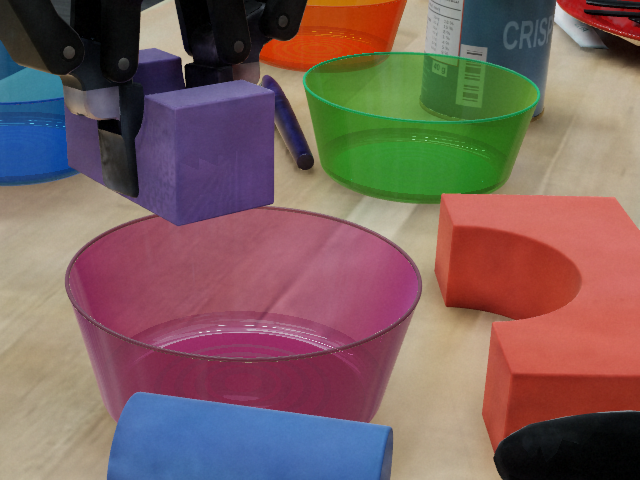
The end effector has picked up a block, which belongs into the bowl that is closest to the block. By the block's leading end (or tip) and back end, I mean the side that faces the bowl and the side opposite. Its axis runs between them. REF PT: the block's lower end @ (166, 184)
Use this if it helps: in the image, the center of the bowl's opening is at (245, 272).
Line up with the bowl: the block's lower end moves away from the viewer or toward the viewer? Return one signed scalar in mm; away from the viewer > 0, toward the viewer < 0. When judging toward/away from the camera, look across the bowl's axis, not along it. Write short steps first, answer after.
Leading end at (166, 184), bowl at (245, 272)
Gap along the axis ≈ 23.5 mm
Pushed straight in, it lands at (167, 247)
Its miss has a component of 24.4 px away from the viewer
Scale that way ≈ 1.23 px/mm
Offset = 24.4 / 1.23 = 19.8 mm
Answer: -19.8
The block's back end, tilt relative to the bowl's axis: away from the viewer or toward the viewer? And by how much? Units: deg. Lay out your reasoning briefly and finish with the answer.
If it were straight, the block would be seen about 68° from end-on
It's seen about 71° from end-on
Its back end leans 71 - 68 = 3° away from the viewer, so its leading end points toward the viewer
Answer: 3° away
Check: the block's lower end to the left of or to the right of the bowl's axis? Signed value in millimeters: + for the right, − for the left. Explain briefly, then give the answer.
Leading end at (166, 184), bowl at (245, 272)
Gap along the axis ≈ 23.5 mm
Pushed straight in, it lands at (167, 247)
Its miss has a component of 77.9 px to the left
Scale that way ≈ 2.93 px/mm
Offset = 77.9 / 2.93 = 26.6 mm
Answer: -26.6
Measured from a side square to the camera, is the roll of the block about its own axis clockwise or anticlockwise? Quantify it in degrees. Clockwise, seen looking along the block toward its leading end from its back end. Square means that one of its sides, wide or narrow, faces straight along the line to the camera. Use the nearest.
30° anticlockwise
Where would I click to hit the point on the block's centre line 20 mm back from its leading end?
(165, 128)
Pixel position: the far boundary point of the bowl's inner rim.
(241, 206)
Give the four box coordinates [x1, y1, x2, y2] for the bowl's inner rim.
[69, 206, 418, 357]
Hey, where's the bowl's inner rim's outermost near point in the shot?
(250, 358)
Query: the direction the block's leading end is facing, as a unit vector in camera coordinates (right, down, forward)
[-0.02, 0.93, 0.37]
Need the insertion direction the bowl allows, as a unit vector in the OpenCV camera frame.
[-0.04, 0.91, 0.41]
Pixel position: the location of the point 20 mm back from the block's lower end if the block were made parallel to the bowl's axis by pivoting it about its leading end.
(166, 129)
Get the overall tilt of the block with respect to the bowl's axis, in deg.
3
